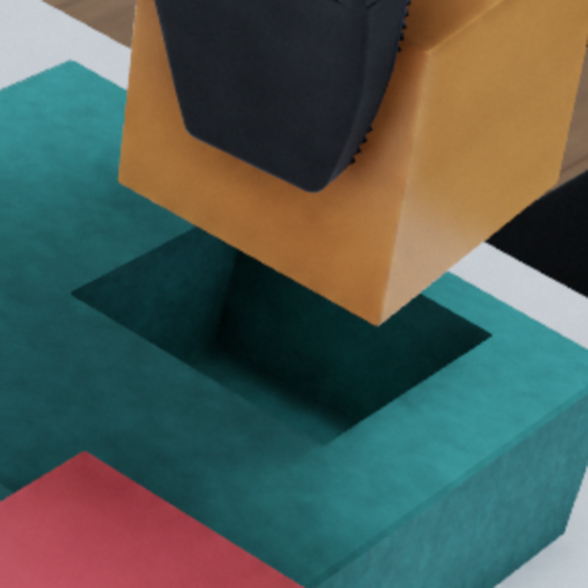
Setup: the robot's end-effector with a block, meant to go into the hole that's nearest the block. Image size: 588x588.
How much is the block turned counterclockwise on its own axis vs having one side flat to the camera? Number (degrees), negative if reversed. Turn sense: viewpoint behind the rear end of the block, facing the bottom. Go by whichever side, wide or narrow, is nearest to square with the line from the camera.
-30.5
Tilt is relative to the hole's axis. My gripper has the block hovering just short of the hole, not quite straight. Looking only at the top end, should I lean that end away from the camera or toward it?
Away from the camera.
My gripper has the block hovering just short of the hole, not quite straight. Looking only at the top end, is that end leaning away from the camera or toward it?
Toward the camera.
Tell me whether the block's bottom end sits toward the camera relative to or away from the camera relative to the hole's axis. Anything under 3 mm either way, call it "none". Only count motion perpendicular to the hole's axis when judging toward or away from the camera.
toward
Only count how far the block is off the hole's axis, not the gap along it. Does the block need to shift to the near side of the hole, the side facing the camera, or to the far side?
far
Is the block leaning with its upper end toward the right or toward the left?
Its upper end is leaning toward the left.
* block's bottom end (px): (340, 183)
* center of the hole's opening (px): (285, 314)
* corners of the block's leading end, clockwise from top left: (115, 183), (307, 52), (558, 184), (376, 330)
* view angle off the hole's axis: 58.4°
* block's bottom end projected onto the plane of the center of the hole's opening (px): (298, 334)
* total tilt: 9.5°
